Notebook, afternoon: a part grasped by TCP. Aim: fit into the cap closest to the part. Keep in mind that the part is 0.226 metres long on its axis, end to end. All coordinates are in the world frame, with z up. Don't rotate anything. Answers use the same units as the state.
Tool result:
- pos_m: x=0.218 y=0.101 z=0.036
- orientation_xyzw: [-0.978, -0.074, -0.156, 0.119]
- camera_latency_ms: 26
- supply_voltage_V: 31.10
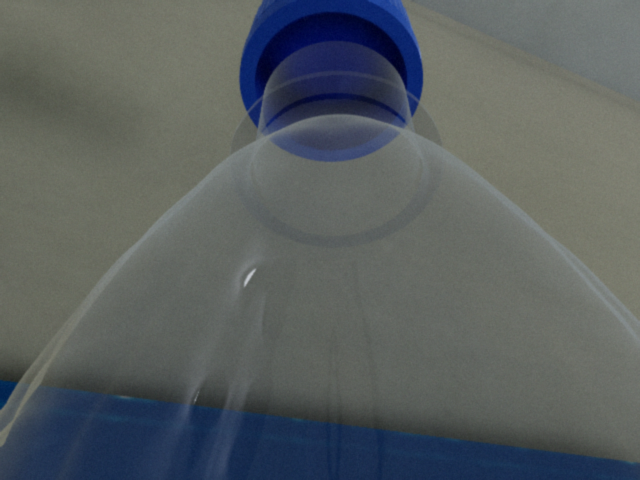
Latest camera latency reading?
26 ms
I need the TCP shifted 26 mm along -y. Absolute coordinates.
x=0.218 y=0.075 z=0.036
